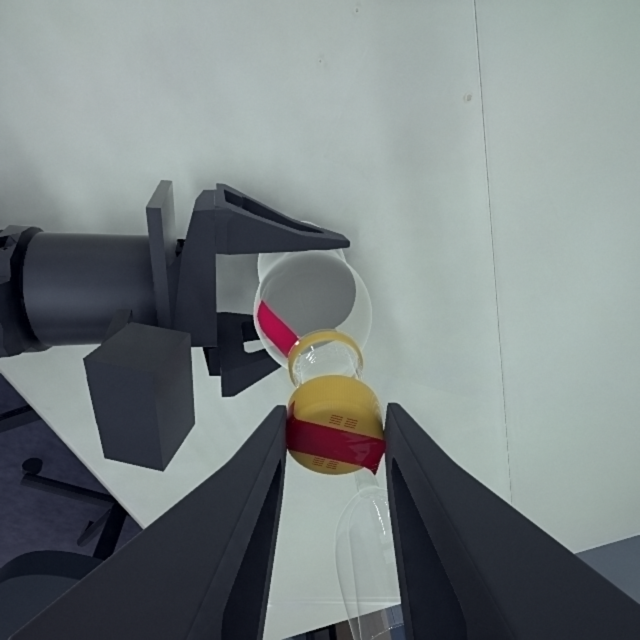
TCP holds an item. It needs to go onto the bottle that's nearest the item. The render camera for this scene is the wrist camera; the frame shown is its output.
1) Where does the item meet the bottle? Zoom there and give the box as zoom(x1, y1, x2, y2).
zoom(220, 300, 420, 500)
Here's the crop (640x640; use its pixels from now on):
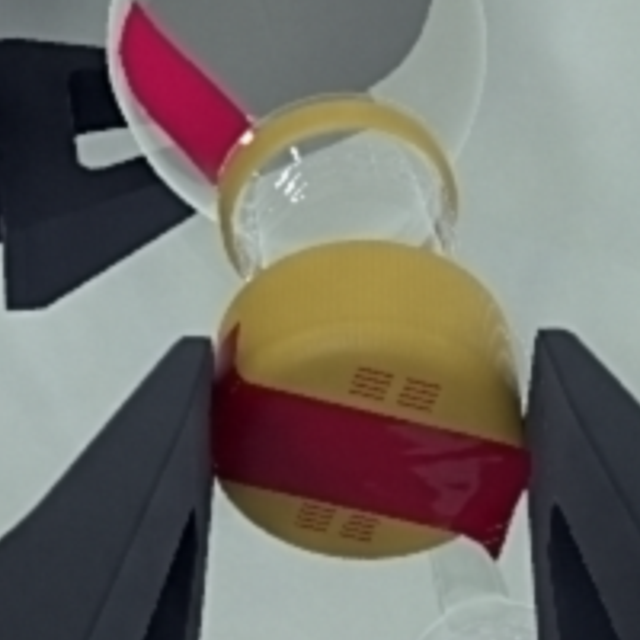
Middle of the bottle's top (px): [355, 278]
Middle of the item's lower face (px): [364, 359]
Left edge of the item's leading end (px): [219, 378]
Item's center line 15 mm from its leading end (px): [365, 476]
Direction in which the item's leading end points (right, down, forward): [0.02, -0.48, 0.88]
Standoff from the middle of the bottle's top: 23 mm
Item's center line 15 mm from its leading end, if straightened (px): [389, 476]
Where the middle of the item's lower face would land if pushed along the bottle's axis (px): [333, 221]
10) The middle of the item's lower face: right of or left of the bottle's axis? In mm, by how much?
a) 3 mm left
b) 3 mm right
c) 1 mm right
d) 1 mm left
d
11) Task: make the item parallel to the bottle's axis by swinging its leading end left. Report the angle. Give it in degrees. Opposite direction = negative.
8.0
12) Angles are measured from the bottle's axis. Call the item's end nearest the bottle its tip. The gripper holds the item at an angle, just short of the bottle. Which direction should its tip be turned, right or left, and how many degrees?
Left, 8.0 degrees
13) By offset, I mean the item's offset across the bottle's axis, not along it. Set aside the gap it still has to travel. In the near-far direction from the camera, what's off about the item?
It's too near the camera.
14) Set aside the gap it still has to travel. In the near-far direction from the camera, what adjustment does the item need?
Move it farther from the camera.
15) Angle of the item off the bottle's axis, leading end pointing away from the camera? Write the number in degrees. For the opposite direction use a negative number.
1.9
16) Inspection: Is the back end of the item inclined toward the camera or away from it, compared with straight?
The back end is inclined 1.9° toward the camera.
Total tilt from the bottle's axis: 8.2°
